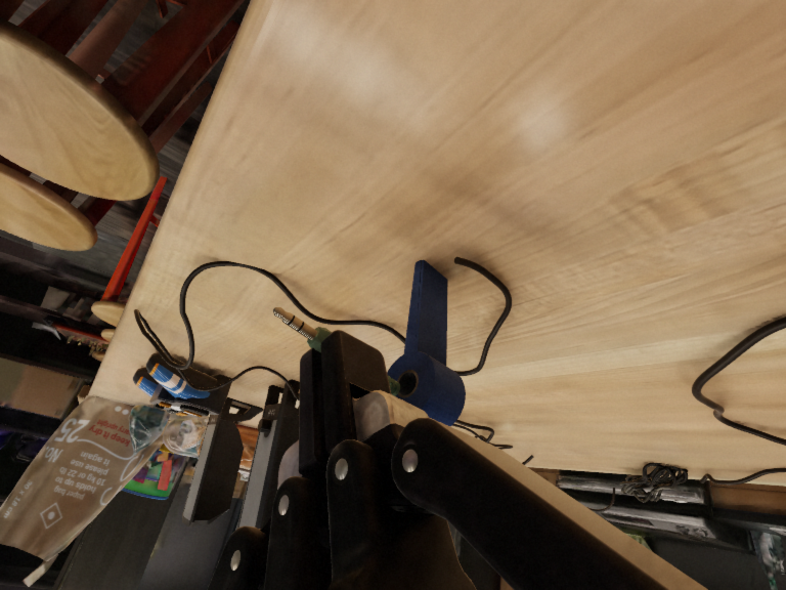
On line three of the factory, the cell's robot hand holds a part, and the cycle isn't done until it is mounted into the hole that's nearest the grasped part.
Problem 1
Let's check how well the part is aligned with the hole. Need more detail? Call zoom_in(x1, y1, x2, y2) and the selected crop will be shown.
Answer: zoom_in(340, 340, 450, 450)
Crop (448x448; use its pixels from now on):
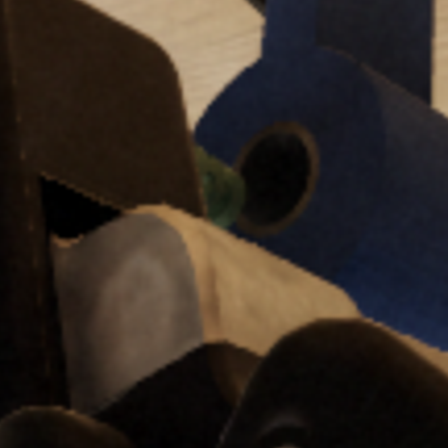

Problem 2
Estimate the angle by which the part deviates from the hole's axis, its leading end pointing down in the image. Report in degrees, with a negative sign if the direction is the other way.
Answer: +6

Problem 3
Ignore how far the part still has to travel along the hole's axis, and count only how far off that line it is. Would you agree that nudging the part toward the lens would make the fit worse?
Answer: No

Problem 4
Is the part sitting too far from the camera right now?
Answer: Yes
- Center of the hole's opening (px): [272, 178]
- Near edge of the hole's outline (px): [304, 193]
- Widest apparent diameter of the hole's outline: 99 px
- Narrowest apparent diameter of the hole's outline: 68 px
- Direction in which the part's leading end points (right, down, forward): [0.69, 0.57, 0.45]
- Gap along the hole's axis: 0.24 cm
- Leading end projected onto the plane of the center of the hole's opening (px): [241, 213]
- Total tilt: 10°
